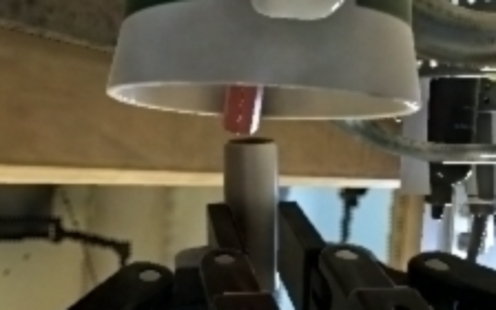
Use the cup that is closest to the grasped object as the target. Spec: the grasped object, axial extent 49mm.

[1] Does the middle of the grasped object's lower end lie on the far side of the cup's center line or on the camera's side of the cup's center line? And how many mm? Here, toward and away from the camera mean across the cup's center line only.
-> Hard to tell from this view: probably between 8 mm to the camera's side and 19 mm to the far side. A closer look or another angle would help.
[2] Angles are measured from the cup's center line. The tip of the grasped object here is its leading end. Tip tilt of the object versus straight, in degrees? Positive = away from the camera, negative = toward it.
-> -10°
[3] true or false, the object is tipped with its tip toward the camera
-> true
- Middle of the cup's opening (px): (253, 104)
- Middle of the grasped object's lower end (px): (250, 140)
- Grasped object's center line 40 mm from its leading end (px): (251, 262)
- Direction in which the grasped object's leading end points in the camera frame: [-0.05, -0.98, -0.17]
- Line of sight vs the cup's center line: 84 deg
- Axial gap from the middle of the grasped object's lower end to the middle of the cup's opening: 11 mm
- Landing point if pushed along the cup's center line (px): (253, 104)
